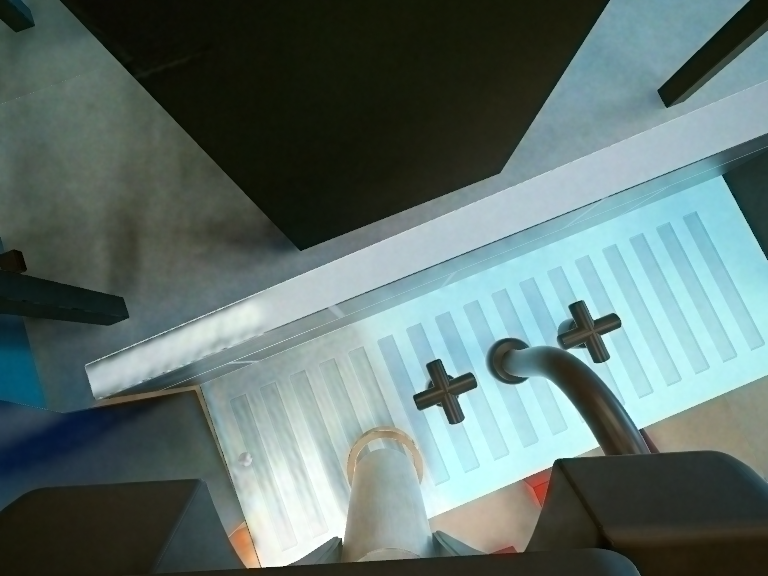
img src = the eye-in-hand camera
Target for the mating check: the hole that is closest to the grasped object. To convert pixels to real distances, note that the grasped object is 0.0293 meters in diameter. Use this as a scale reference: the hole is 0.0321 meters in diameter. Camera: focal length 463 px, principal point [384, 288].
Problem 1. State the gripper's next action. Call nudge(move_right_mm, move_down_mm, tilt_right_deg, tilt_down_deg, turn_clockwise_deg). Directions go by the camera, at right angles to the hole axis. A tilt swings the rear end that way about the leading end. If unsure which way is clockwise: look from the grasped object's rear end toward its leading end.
nudge(0.1, 3.6, -1, -6, 0)
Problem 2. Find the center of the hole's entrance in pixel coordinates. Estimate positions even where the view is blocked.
[385, 469]
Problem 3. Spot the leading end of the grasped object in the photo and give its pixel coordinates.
[385, 480]
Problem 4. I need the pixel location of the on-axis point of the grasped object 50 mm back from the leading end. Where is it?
[387, 534]
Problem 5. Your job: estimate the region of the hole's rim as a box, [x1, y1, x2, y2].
[354, 438, 415, 502]
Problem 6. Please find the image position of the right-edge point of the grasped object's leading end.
[417, 480]
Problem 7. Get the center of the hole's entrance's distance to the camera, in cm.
26.3 cm
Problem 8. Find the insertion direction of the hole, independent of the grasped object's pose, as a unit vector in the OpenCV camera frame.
[0.00, 0.15, 0.99]
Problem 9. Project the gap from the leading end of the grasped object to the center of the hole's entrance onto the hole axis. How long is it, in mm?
Can't tell exactly when looking along the axis: probably 21 to 48 mm. A side view would settle it.
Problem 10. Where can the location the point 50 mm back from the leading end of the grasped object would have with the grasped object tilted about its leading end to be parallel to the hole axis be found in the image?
[385, 519]
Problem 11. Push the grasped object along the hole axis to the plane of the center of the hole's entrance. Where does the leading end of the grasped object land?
[385, 462]
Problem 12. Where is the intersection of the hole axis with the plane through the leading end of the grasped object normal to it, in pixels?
[385, 489]
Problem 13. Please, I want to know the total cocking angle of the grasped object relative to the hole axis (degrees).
6°
